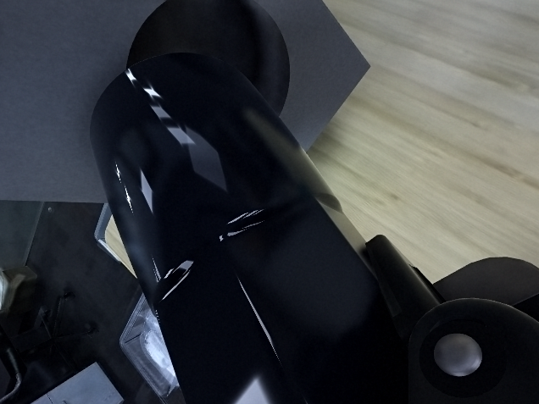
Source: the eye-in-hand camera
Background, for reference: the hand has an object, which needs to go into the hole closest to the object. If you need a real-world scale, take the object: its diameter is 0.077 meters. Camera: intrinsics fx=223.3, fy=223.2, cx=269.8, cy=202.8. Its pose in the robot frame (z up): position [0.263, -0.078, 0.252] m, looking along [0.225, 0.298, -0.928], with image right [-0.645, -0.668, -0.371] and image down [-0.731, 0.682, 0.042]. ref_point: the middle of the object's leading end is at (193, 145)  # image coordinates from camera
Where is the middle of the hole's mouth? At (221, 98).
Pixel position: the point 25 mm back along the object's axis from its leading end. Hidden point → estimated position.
(212, 179)

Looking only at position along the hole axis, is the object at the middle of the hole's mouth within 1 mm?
no

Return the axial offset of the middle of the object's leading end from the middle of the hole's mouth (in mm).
12

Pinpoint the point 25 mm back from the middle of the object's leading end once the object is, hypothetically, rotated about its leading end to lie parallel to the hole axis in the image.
(212, 179)

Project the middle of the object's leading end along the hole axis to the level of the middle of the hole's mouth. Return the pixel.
(185, 131)

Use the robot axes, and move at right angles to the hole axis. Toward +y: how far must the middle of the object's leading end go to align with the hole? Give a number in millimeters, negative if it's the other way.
-24

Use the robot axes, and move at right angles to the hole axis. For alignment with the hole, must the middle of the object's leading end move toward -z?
yes

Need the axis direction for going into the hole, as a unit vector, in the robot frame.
[0.95, 0.00, -0.31]

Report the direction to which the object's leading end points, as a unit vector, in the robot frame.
[0.95, 0.00, -0.32]

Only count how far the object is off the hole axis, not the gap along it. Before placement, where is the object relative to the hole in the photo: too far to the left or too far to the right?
It's too far to the left.

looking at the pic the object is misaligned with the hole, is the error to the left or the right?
to the left

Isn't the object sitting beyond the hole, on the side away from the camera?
Yes

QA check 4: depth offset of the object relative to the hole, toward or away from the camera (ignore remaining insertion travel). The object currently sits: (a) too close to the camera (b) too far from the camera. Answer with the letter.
b

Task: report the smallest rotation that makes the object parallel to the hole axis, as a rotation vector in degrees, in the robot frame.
[0, -1, 0]
